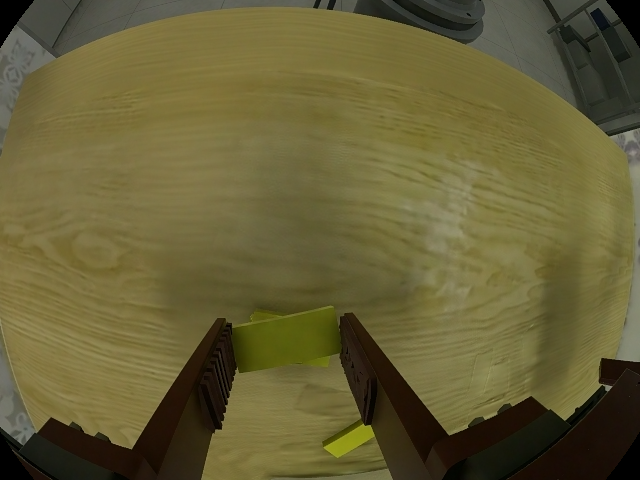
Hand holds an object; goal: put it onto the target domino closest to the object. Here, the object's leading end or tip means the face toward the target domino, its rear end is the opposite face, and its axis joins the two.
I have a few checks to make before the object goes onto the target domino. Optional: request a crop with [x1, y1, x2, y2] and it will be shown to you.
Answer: [230, 250, 390, 410]
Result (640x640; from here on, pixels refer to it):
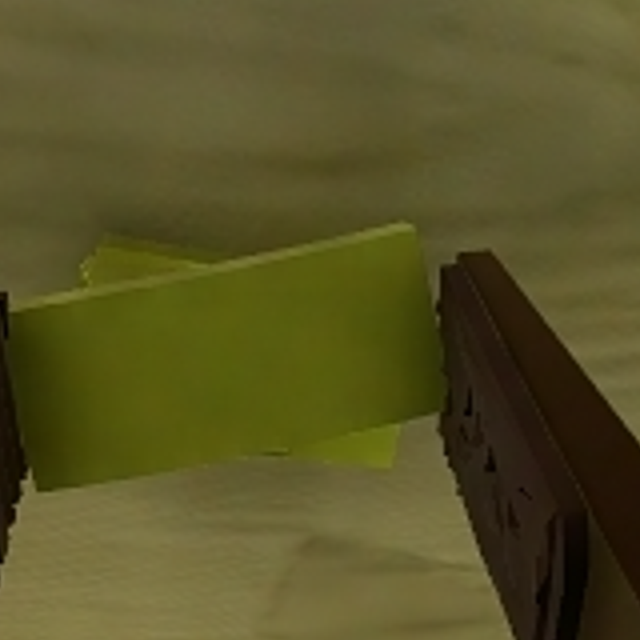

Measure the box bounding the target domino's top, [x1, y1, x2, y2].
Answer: [68, 292, 419, 470]

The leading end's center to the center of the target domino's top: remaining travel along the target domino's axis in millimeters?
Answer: 24 mm

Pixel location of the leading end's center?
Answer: [223, 353]

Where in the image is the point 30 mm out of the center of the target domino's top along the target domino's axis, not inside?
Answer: [241, 499]

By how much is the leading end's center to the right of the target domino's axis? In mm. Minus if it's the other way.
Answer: -2

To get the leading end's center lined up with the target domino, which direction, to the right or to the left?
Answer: Right

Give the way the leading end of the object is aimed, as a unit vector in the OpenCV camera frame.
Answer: [-0.11, 0.15, 0.98]

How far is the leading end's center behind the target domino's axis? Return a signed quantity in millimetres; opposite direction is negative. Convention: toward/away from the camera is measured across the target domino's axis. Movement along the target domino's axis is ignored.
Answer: -15

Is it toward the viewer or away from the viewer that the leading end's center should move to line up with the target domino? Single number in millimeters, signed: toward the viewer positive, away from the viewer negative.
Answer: -15

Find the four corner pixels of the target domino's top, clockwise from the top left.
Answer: [82, 292], [419, 340], [393, 470], [68, 427]

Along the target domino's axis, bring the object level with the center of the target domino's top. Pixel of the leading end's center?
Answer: [227, 283]

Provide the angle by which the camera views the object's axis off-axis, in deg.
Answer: 13.2

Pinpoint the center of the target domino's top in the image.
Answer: [241, 388]

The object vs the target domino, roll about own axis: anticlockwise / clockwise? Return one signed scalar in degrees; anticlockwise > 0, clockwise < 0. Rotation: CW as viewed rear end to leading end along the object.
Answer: 21.0

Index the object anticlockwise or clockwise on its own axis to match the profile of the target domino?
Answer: Clockwise

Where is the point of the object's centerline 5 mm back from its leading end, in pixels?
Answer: [222, 364]

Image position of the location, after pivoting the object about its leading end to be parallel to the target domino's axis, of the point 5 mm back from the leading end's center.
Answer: [222, 371]

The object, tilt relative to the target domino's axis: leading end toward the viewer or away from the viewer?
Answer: Away

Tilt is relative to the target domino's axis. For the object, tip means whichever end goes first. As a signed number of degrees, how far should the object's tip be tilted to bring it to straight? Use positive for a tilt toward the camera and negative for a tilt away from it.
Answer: +9.5°
